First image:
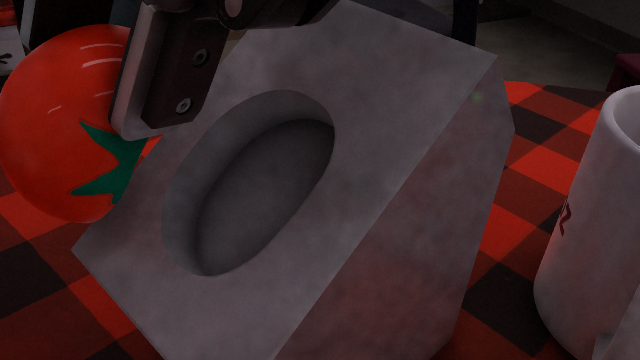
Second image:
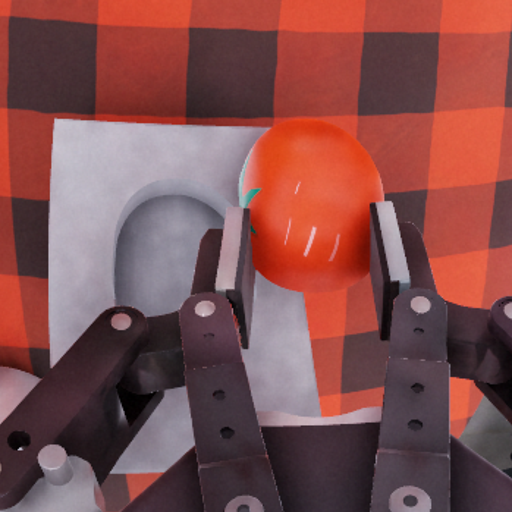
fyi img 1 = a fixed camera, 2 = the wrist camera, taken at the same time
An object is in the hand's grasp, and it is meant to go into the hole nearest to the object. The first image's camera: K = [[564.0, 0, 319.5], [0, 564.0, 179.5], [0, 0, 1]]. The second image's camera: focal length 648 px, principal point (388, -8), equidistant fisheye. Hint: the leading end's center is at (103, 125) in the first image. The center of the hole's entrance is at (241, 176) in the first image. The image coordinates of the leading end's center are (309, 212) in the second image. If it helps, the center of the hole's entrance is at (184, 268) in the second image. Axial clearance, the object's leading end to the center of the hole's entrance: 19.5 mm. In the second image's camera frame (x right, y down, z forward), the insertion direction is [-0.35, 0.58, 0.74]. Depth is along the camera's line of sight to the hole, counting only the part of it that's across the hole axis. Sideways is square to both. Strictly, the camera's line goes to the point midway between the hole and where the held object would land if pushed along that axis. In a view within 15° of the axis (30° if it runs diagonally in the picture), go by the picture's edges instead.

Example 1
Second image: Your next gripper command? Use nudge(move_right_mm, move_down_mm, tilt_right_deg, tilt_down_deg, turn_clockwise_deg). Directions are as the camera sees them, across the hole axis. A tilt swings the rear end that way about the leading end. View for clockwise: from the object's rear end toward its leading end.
nudge(-35.3, 19.3, 5, 21, 0)
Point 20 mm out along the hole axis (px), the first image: (202, 144)
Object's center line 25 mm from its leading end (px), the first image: (19, 110)
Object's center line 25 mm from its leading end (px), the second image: (322, 158)
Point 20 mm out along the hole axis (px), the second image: (188, 254)
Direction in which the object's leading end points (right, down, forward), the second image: [-0.24, 0.84, 0.49]
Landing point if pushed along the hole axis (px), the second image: (295, 229)
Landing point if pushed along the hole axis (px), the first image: (145, 155)
